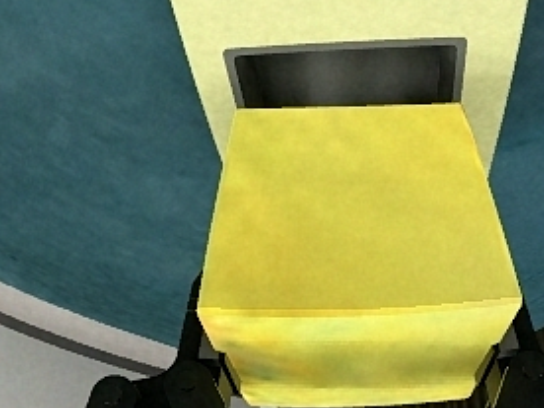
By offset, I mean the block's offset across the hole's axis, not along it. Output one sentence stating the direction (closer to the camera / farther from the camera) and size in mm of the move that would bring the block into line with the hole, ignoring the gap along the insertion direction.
Move it 7.9 mm closer to the camera.
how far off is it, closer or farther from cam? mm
farther, 7.9 mm
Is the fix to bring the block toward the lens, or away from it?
Toward the lens, 7.9 mm.
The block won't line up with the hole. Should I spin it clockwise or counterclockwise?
Spin it 2° counterclockwise.
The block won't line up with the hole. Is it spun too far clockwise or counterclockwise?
It's spun 2° too far clockwise.
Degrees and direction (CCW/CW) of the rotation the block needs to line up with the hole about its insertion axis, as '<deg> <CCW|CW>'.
2 CCW
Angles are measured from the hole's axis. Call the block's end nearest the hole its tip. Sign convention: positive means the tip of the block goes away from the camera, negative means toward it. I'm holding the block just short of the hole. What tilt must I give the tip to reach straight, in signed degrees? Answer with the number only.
-4
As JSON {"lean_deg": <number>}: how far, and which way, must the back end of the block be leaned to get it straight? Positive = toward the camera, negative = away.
{"lean_deg": -4}
